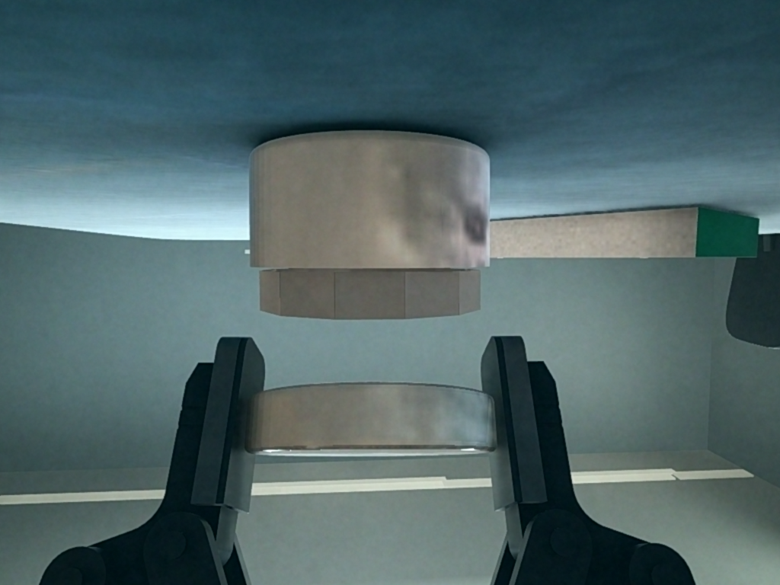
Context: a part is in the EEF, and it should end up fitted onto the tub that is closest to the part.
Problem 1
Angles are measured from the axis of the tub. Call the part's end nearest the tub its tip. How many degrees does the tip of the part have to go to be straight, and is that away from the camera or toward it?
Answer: 22°, toward the camera
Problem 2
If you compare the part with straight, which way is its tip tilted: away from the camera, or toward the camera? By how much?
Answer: Away from the camera, 22 degrees
